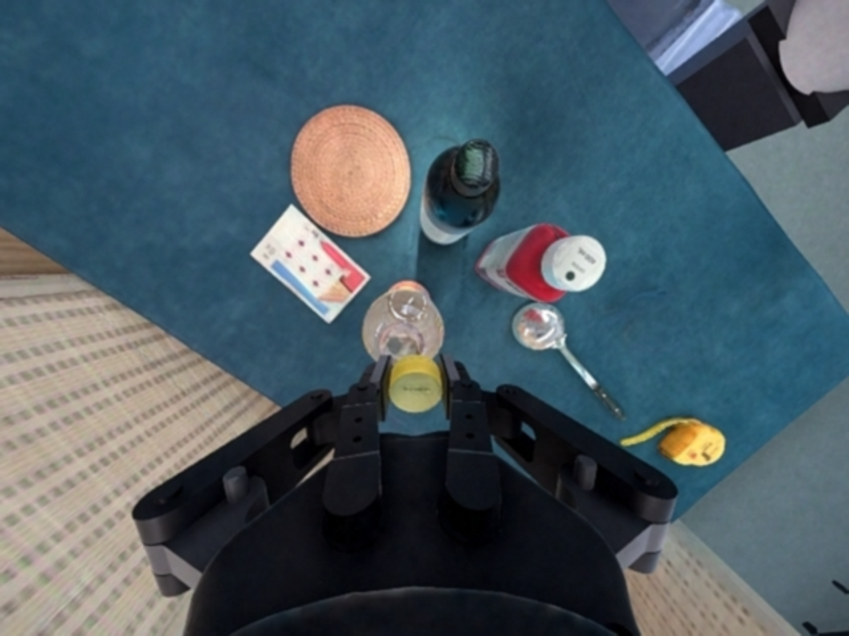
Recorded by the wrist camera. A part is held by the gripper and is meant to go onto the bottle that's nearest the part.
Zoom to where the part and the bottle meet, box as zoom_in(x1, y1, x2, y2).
zoom_in(330, 310, 470, 450)
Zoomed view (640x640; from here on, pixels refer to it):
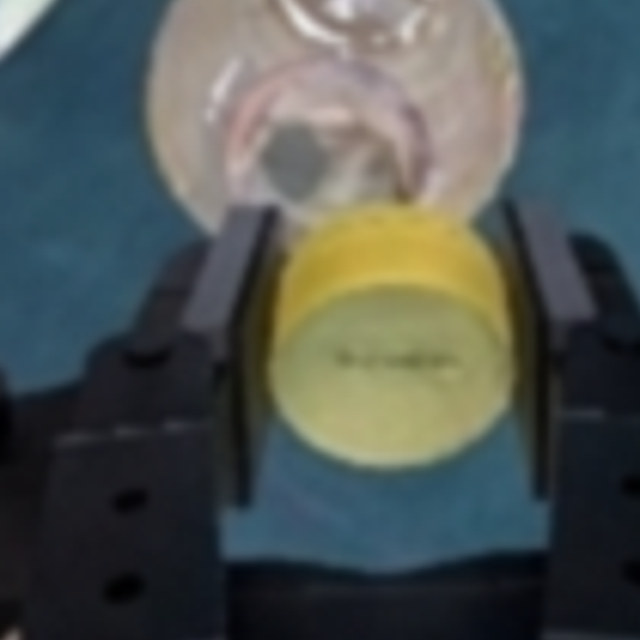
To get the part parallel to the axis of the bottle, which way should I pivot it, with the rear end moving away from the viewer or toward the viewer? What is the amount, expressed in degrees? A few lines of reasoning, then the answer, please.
If it were straight, the part would be seen about 25° from end-on
It's seen about 38° from end-on
Its rear end leans 38 - 25 = 13° away from the viewer, so its leading end points toward the viewer
=> 13° toward
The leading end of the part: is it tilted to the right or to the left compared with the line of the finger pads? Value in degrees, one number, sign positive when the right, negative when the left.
0
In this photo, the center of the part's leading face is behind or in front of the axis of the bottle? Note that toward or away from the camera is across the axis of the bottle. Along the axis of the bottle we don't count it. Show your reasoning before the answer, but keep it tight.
Leading end at (391, 293), bottle at (320, 191)
Gap along the axis ≈ 5.3 mm
Pushed straight on, it lands at (391, 277)
Its miss has a component of 81.6 px away from the viewer
Scale that way ≈ 6.7 px/mm
Offset = 81.6 / 6.7 = 12.2 mm
=> Behind
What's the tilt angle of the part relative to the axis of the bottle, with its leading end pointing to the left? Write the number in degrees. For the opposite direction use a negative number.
1
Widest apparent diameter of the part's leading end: 222 px
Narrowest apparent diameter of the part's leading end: 176 px
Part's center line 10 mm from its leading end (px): (392, 342)
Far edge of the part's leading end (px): (383, 378)
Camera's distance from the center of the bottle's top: 15.8 cm
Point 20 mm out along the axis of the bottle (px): (311, 247)
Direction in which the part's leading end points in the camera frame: [-0.04, -0.43, 0.90]
